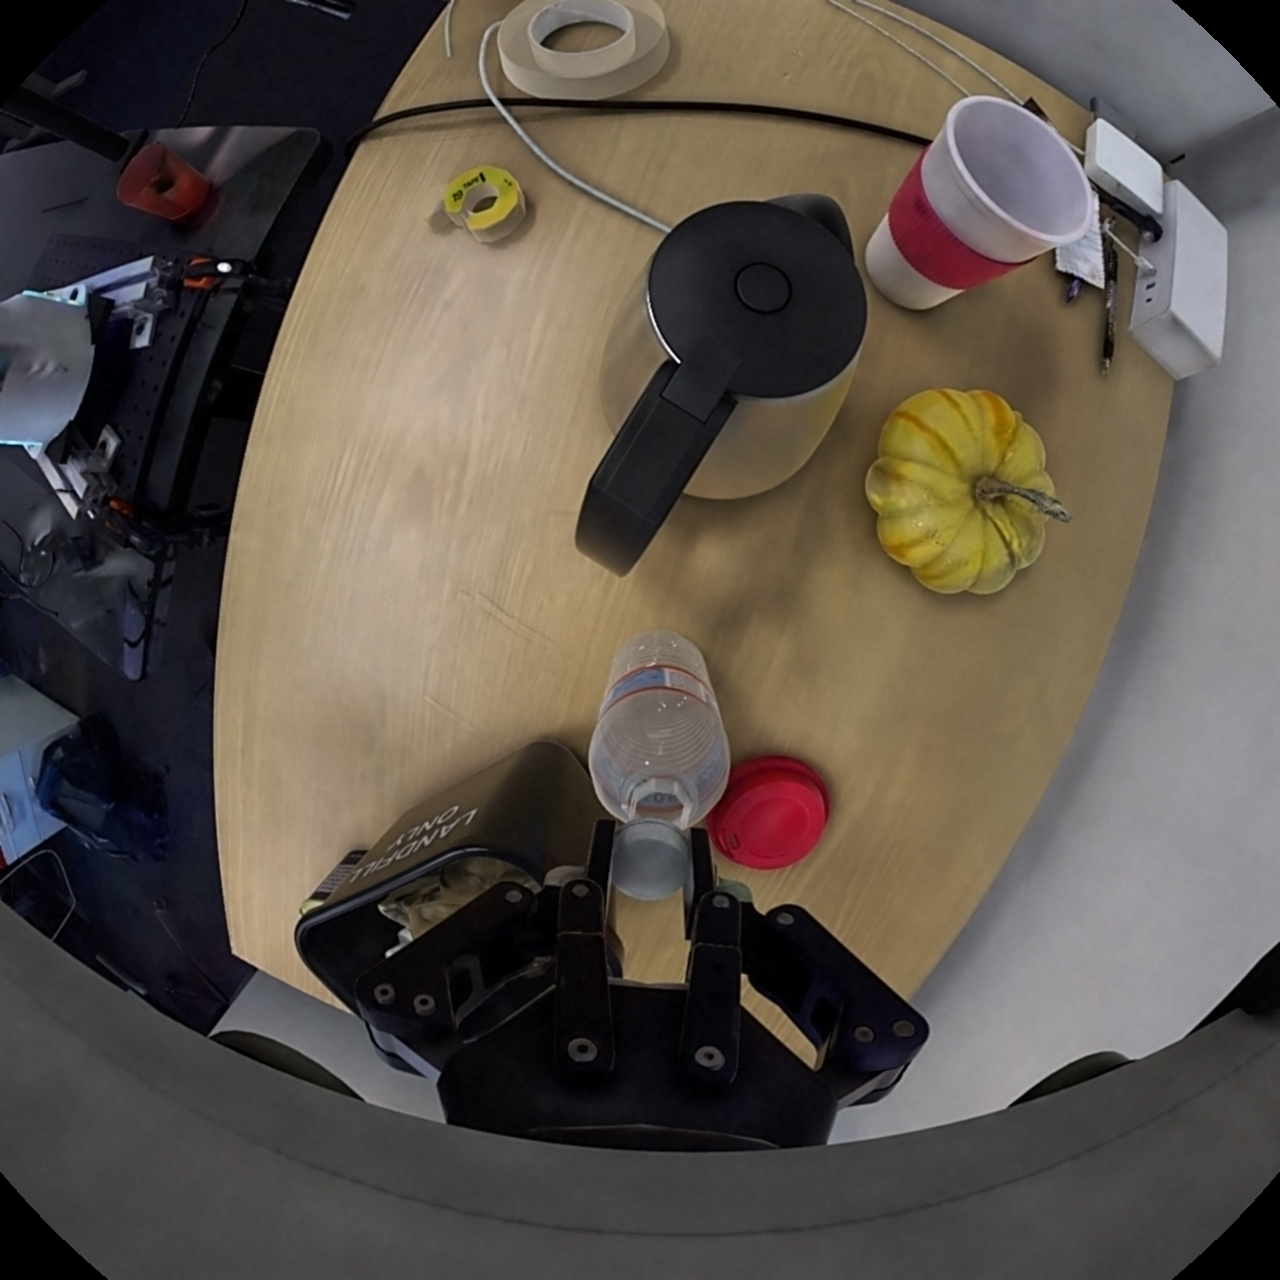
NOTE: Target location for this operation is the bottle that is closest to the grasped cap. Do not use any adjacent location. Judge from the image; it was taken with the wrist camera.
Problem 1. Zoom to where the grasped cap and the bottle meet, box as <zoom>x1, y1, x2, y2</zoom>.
<zoom>570, 740, 730, 900</zoom>
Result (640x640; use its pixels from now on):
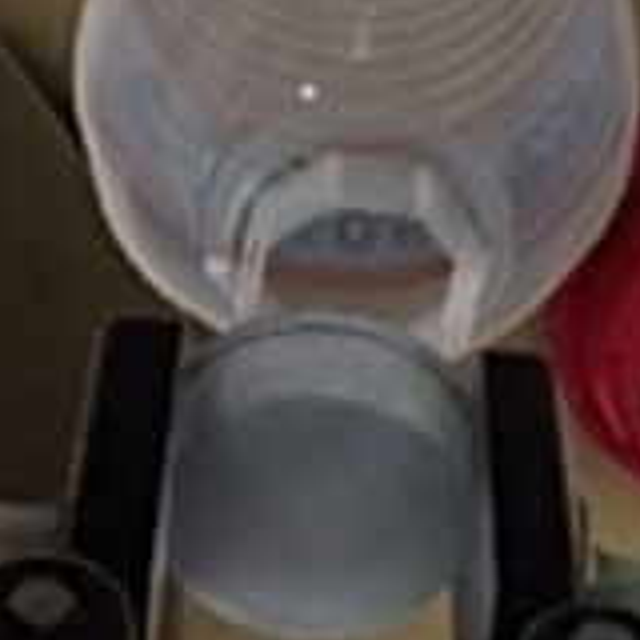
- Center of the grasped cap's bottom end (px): x=318, y=443
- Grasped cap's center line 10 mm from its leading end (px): x=314, y=508
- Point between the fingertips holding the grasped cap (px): x=320, y=418
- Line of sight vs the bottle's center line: 31°
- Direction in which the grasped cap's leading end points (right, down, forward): [0.04, -0.25, 0.97]
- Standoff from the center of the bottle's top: 16.4 mm
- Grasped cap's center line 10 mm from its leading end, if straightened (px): x=316, y=507
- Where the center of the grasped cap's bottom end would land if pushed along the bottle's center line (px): x=320, y=347
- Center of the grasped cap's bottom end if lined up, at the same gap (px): x=358, y=393

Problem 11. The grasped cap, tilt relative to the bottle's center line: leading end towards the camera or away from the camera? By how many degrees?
Towards, 1°

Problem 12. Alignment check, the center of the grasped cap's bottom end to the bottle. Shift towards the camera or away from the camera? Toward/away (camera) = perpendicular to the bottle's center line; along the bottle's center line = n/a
Towards
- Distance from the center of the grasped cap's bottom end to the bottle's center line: 6.5 mm
